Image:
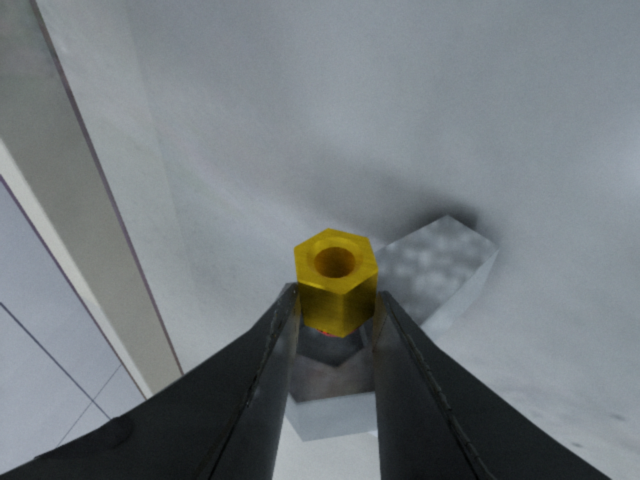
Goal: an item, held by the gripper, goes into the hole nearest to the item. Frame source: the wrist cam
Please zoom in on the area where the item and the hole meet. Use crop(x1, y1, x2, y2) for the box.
crop(290, 250, 450, 410)
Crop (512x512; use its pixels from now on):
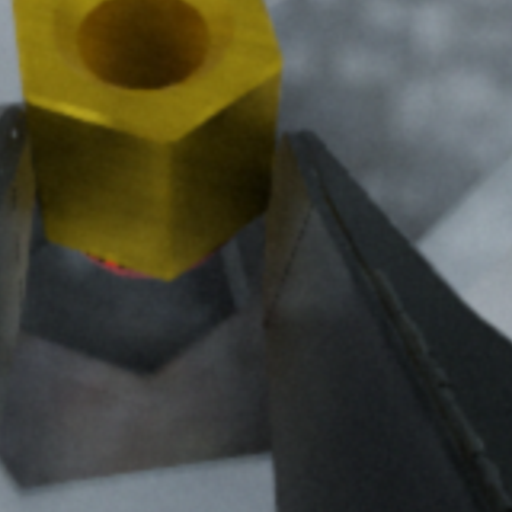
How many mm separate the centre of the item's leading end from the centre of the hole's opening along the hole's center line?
7.3 mm
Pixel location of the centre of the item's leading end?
(148, 200)
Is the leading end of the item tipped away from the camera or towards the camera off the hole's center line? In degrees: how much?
1° away
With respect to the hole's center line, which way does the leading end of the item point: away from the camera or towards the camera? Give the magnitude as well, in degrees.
1° away
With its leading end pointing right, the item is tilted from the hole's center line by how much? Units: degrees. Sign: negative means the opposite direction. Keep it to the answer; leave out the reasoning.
1
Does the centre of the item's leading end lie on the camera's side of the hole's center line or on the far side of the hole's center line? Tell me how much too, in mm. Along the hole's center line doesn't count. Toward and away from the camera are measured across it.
1.9 mm to the far side
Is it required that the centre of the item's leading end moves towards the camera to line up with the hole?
yes
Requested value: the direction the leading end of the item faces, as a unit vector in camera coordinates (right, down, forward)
[0.05, 0.71, 0.71]
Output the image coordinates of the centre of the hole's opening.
(125, 255)
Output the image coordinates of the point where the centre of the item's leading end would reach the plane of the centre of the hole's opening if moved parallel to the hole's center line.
(148, 240)
